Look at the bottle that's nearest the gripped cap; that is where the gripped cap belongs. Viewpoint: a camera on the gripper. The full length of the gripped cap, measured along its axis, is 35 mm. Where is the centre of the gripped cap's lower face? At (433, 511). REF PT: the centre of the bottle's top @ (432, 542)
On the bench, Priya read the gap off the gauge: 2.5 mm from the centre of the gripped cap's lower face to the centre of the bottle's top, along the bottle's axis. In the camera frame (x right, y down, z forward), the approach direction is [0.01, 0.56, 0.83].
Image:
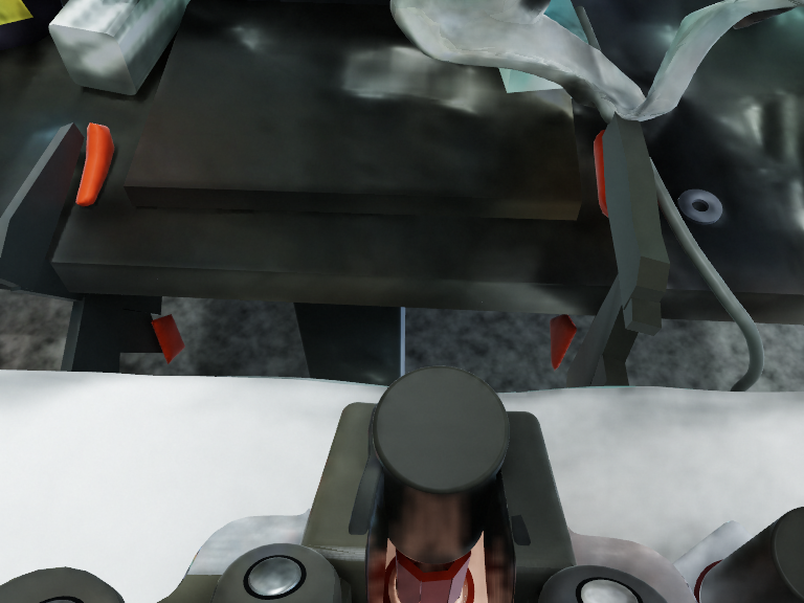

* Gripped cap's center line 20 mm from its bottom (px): (437, 467)
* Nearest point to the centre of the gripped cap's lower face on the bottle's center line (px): (433, 537)
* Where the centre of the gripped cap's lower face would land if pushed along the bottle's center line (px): (433, 516)

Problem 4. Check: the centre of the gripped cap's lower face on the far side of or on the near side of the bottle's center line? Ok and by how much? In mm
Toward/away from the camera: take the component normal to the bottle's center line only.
Far side, 4 mm

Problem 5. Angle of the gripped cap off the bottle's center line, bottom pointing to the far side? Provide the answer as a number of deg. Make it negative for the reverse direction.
1.0
